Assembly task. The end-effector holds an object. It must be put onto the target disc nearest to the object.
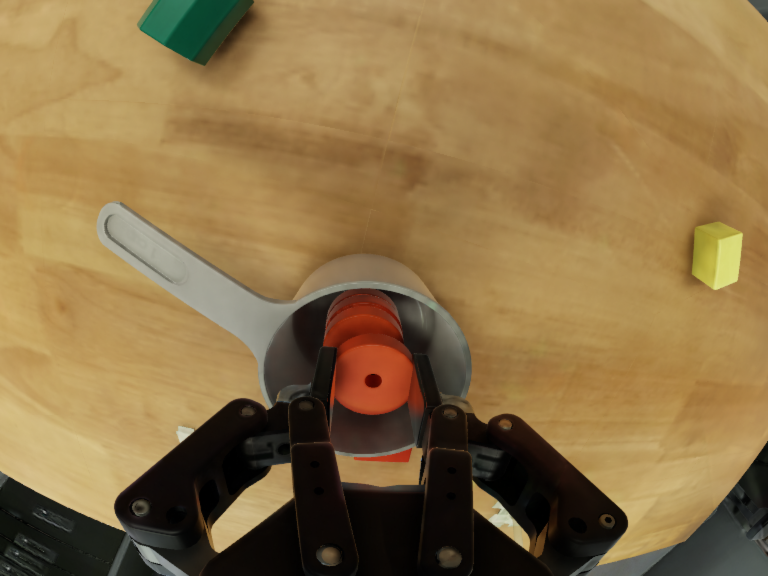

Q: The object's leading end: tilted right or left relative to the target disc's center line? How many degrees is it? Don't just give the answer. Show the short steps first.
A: Leading end at [372, 369]
10 mm back along its center line: [372, 382]
If it were straight, that would be at [373, 382]
The difference has a component of 0.6 px left
At about 2.37 px/mm, that's 0.6 / 2.37 = 0.3 mm
Its tail end leans asin(0.3 / 10) = 2° that way, so its leading end points right
=> 2° right
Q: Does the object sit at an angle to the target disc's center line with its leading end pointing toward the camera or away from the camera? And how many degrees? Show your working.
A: If it were straight, the object would be seen about 34° from end-on
It's seen about 34° from end-on
Its tail end leans 34 - 34 = 0°
=> 0°
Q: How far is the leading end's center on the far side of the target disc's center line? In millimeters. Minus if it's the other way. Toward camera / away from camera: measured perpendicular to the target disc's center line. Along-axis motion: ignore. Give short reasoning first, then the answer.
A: Leading end at [372, 369], target disc at [363, 351]
Gap along the axis ≈ 7.5 mm
Pushed straight on, it lands at [372, 360]
Its miss has a component of 8.6 px away from the camera
Scale that way ≈ 1.85 px/mm
Offset = 8.6 / 1.85 = 4.6 mm
=> +4.6
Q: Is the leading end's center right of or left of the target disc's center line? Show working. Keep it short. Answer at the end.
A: Leading end at [372, 369], target disc at [363, 351]
Gap along the axis ≈ 7.5 mm
Pushed straight on, it lands at [372, 360]
Its miss has a component of 7.8 px right
Scale that way ≈ 2.18 px/mm
Offset = 7.8 / 2.18 = 3.6 mm
=> right
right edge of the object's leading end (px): [414, 367]
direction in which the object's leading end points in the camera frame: [-0.04, -0.38, 0.92]
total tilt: 2°
